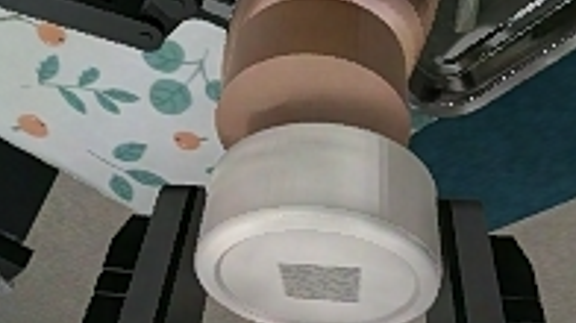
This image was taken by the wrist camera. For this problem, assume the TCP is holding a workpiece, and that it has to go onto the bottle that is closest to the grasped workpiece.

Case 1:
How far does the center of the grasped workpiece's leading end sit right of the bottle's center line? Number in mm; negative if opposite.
+2.9
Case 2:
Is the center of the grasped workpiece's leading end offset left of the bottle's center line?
No
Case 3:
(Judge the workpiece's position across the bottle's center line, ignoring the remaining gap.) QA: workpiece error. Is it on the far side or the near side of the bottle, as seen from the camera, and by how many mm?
Far side, 7.5 mm
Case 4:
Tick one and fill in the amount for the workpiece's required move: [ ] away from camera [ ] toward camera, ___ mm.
Toward camera, 7.5 mm
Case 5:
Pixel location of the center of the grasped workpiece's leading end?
(321, 197)
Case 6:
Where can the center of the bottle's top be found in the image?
(311, 132)
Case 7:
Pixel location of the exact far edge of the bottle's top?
(306, 194)
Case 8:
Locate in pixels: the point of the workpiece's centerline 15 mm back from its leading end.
(316, 270)
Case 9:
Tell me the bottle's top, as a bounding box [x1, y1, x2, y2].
[214, 55, 410, 193]
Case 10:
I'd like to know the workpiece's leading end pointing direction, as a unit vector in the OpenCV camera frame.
[0.11, -0.74, 0.67]
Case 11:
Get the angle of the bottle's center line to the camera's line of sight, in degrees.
45.5°
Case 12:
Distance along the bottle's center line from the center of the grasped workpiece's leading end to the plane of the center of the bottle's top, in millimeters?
9.3 mm
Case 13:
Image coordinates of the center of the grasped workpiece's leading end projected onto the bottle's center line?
(307, 170)
